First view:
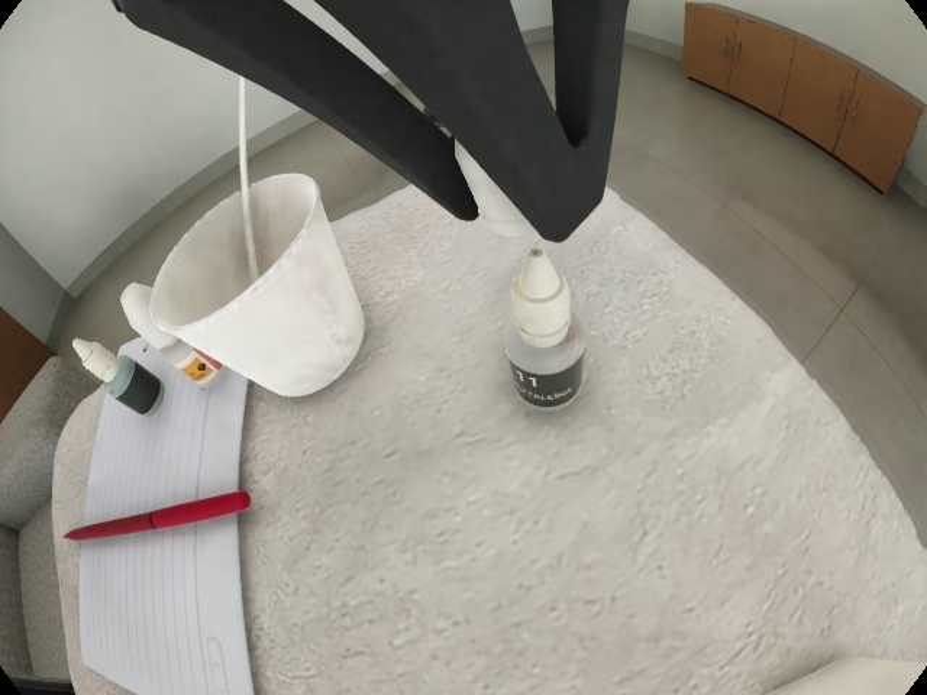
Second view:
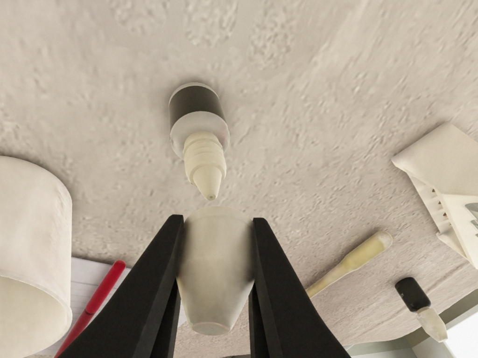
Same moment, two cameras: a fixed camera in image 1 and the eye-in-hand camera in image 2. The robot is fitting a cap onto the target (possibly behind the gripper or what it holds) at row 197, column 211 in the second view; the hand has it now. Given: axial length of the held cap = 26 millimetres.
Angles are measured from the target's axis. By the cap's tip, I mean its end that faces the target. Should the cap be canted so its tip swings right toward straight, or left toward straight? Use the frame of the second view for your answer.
Left
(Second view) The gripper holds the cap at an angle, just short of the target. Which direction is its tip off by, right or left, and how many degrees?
Right, 15 degrees
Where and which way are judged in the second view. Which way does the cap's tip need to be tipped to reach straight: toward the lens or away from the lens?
Toward the lens, by 2°.
